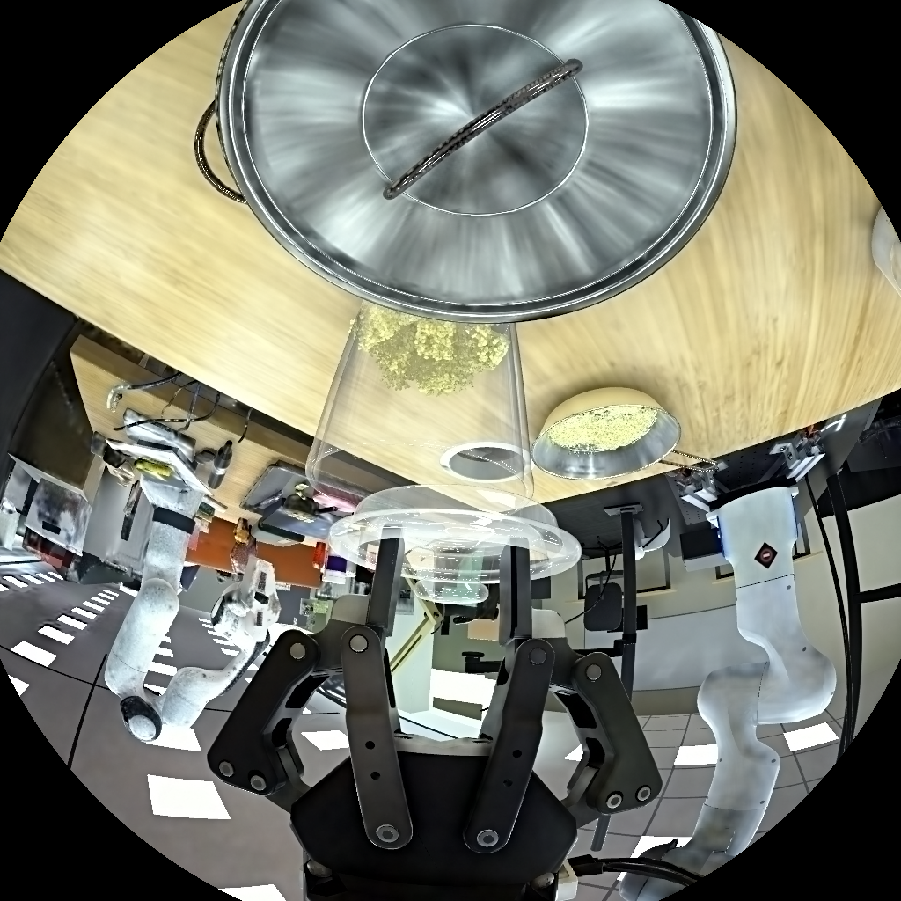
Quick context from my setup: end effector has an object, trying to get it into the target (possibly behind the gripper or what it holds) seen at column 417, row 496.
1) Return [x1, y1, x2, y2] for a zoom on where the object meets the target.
[230, 250, 730, 750]
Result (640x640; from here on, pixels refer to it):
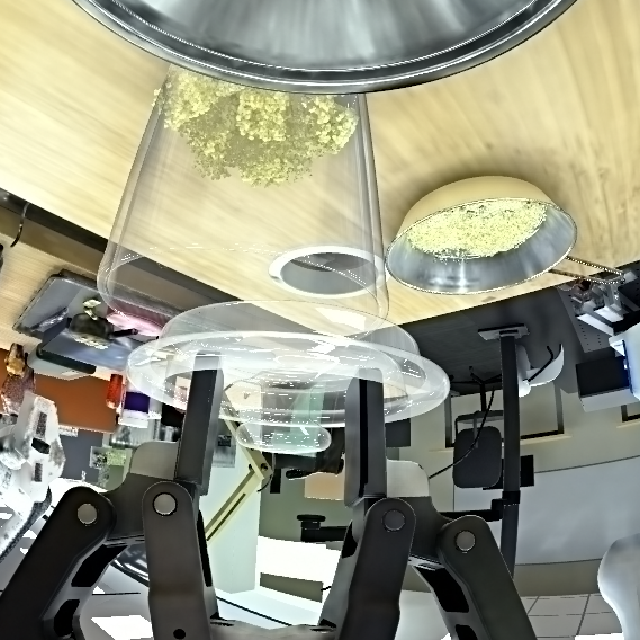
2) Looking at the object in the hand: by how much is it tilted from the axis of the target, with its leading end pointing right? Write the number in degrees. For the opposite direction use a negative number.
1
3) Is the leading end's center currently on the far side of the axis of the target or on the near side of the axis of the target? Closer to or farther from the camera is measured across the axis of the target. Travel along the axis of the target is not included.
Far side
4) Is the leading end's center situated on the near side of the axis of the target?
No
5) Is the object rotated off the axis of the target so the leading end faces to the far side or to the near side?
Far side
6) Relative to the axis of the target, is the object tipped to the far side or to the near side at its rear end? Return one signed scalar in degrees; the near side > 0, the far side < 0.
3
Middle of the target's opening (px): (240, 315)
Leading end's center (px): (288, 351)
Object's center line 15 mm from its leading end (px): (285, 400)
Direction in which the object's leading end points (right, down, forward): [0.07, -0.86, 0.51]
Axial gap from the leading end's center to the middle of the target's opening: 0.009 m
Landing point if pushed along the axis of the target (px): (290, 322)
